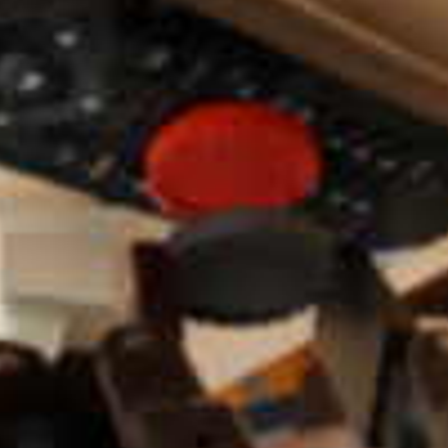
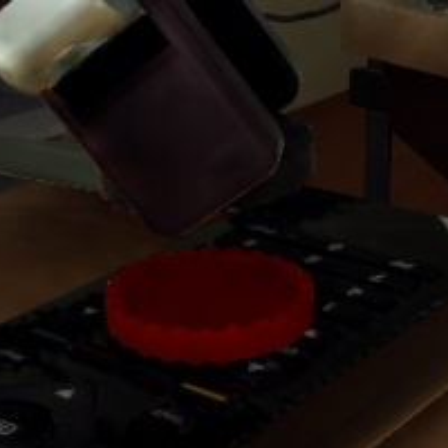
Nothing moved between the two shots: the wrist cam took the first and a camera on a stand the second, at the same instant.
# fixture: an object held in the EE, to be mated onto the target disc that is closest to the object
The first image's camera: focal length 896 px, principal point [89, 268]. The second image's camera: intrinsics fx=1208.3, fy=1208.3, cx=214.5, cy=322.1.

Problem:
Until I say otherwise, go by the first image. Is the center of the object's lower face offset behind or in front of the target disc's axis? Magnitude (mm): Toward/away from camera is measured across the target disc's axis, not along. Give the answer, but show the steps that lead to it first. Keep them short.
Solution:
The first image: leading end at [243, 256], target disc at [232, 180]
The second image: leading end at [207, 179], target disc at [208, 284]
Let g be the gap along the axis, d the offset away from the first image's camera, and s the offset to the right in the first image
s ≈ 0.3 mm
In the first image it looks 14.3 mm out along the axis: 0.83 g + 0.56 d = 14.3
In the second image it looks 0.2 mm across the axis (right is positive): 1.0 d - 0.05 s = 0.2
Solving: g = 17.1 mm, d = 0.2 mm
Answer: behind, 0.2 mm
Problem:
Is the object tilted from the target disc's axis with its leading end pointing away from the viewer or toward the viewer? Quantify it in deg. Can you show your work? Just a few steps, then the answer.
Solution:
Leading end at [243, 256]
10 mm back along its center line: [248, 303]
If it were straight, that would be at [249, 304]
The difference has a component of 1.8 px toward the viewer
At about 2.49 px/mm, that's 1.8 / 2.49 = 0.7 mm
Its tail end leans asin(0.7 / 10) = 4° that way, so its leading end points away from the viewer
Answer: away, 4°
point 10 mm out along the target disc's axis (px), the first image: [237, 223]
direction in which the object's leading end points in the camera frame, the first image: [0.01, -0.84, 0.55]
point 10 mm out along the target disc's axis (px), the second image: [207, 224]
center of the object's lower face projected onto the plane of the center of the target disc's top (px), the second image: [210, 283]
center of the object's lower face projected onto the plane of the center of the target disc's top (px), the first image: [234, 180]
